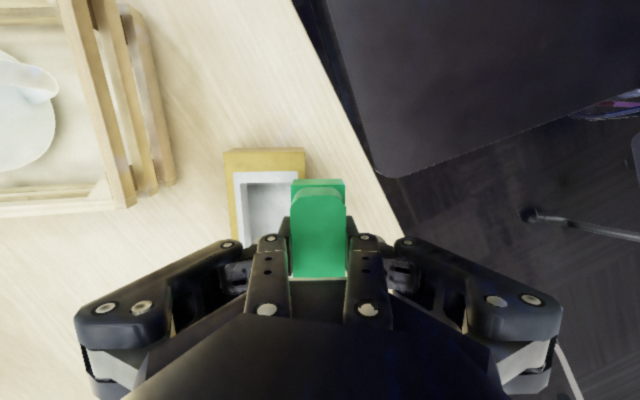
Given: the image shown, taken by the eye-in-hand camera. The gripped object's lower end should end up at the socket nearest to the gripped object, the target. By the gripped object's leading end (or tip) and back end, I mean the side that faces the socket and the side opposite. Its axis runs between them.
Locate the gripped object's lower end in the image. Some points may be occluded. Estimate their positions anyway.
(318, 225)
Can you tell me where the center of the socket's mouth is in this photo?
(269, 230)
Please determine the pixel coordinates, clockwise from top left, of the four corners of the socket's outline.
(239, 183), (292, 182), (295, 271), (247, 274)
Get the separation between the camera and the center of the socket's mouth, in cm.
18.1 cm
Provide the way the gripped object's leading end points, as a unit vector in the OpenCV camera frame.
[-0.01, -0.25, 0.97]
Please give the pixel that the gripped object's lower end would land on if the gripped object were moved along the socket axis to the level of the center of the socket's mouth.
(317, 223)
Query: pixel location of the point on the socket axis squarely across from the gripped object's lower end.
(268, 232)
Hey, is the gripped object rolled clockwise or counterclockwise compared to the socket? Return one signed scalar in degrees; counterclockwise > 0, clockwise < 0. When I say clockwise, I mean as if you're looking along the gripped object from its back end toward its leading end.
0.6
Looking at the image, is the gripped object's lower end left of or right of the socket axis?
right
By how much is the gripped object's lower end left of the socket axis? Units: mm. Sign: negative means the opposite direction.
-32.8
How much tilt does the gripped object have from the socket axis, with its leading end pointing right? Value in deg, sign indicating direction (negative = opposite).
4.9
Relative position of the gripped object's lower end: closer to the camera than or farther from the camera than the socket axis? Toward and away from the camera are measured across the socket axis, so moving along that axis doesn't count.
closer
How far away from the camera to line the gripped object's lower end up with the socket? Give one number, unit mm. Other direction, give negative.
4.6
